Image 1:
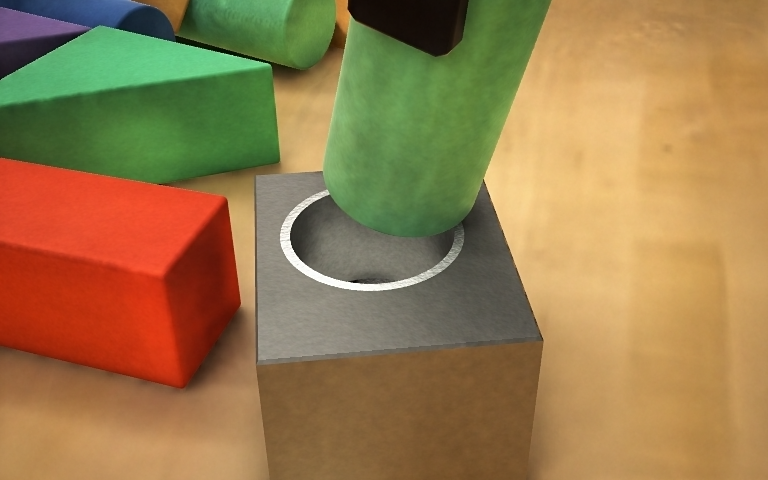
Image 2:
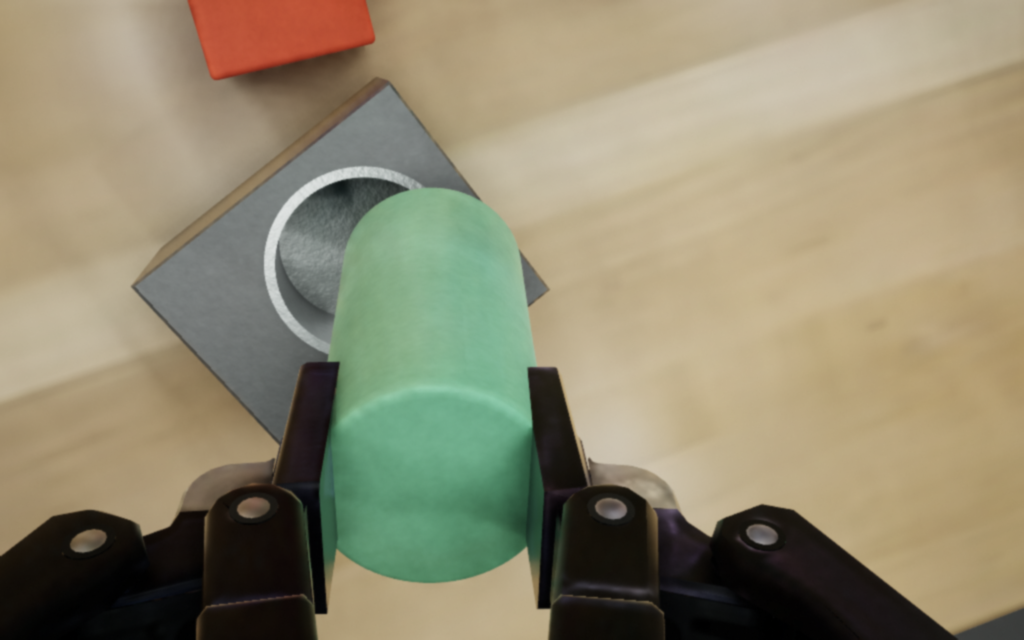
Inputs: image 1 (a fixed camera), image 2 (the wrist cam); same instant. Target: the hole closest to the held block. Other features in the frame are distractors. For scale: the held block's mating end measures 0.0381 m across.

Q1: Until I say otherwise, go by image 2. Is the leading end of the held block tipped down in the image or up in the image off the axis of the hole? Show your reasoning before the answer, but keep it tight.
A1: Leading end at (432, 267)
50 mm back along its center line: (432, 401)
If it were straight, that would be at (466, 325)
The difference has a component of 77.8 px down in the image
At about 5.57 px/mm, that's 77.8 / 5.57 = 14.0 mm
Its tail end leans asin(14.0 / 50) = 16° that way, so its leading end points up in the image
So: Up
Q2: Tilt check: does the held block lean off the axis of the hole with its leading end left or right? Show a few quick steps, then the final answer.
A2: Leading end at (432, 267)
50 mm back along its center line: (432, 401)
If it were straight, that would be at (466, 325)
The difference has a component of 33.2 px left
At about 5.78 px/mm, that's 33.2 / 5.78 = 5.7 mm
Its tail end leans asin(5.7 / 50) = 7° that way, so its leading end points right
So: Right
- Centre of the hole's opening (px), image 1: (372, 232)
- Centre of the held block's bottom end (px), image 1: (399, 178)
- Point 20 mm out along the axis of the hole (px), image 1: (370, 160)
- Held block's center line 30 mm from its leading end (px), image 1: (425, 86)
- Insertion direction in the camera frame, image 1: [0.01, 0.80, 0.60]
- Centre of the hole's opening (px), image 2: (365, 265)
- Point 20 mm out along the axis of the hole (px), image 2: (370, 285)
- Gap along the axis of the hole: 7.0 mm
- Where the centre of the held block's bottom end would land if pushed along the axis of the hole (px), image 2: (429, 261)
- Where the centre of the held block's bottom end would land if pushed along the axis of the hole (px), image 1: (399, 202)
